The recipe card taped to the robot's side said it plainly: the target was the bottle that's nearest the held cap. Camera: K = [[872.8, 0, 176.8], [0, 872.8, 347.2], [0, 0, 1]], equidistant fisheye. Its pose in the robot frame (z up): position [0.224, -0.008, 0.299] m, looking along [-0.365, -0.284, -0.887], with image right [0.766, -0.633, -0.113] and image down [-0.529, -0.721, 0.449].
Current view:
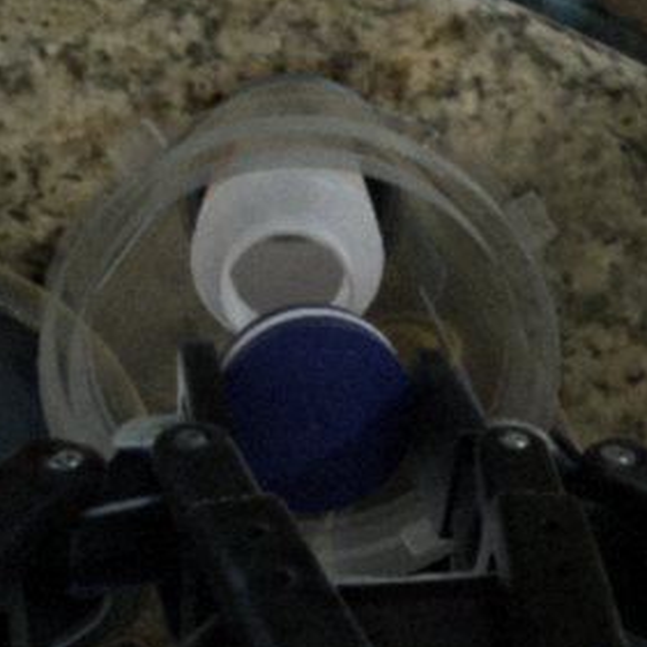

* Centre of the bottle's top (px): (287, 292)
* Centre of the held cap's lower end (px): (306, 398)
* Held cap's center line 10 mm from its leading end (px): (314, 416)
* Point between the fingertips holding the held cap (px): (306, 385)
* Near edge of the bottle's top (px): (285, 228)
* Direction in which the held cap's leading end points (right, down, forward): [-0.01, -0.29, 0.96]
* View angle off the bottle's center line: 23°
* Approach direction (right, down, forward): [0.11, -0.45, 0.89]
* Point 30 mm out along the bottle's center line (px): (287, 350)
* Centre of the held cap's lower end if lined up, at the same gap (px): (287, 364)
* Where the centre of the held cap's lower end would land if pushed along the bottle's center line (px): (304, 323)
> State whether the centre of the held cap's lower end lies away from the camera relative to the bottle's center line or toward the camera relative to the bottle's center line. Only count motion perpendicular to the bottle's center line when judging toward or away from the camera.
Away
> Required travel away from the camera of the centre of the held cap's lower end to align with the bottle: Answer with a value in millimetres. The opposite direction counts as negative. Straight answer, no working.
-8
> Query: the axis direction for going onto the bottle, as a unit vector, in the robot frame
[0.00, 0.00, -1.00]
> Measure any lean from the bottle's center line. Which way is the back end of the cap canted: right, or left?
It's canted right.
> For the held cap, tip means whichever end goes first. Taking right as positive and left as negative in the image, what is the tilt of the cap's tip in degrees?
-8°
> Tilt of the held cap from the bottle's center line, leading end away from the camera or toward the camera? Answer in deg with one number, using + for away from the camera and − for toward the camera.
+10
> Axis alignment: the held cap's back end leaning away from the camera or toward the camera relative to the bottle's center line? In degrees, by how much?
Toward, 10°
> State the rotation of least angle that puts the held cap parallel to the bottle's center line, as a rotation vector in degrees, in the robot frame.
[3, -12, 0]
